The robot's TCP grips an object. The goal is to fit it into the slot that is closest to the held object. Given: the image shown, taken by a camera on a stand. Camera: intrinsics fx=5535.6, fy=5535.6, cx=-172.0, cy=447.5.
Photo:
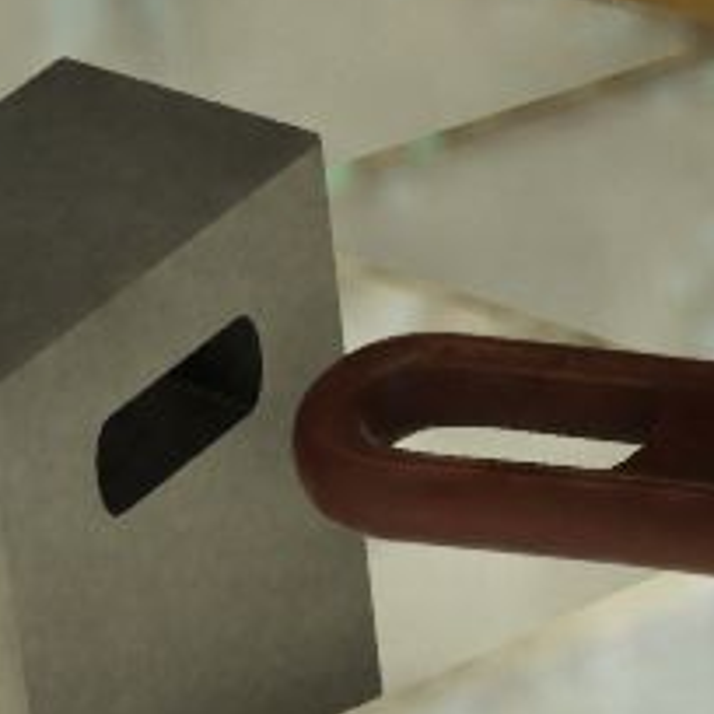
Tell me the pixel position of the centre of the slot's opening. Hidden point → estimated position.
(180, 415)

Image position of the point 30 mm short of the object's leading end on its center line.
(654, 465)

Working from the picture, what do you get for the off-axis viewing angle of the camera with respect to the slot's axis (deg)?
55 degrees

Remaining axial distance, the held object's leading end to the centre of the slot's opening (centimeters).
1.42 cm

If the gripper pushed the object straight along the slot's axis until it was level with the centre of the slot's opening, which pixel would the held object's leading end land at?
(164, 374)

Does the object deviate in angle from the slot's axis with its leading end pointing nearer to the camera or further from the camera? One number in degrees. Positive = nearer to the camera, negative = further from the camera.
7

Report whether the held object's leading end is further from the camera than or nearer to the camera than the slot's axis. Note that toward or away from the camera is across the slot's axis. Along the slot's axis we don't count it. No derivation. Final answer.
Nearer

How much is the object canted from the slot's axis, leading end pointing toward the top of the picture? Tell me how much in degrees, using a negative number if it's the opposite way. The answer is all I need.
-11

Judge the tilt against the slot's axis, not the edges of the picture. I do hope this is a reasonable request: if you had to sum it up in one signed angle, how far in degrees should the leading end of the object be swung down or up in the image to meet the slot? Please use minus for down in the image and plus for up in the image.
+11°

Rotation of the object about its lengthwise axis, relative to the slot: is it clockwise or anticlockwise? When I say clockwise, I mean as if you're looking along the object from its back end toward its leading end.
Anticlockwise

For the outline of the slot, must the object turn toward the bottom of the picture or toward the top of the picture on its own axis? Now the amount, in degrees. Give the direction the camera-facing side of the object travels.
Up, 5 degrees
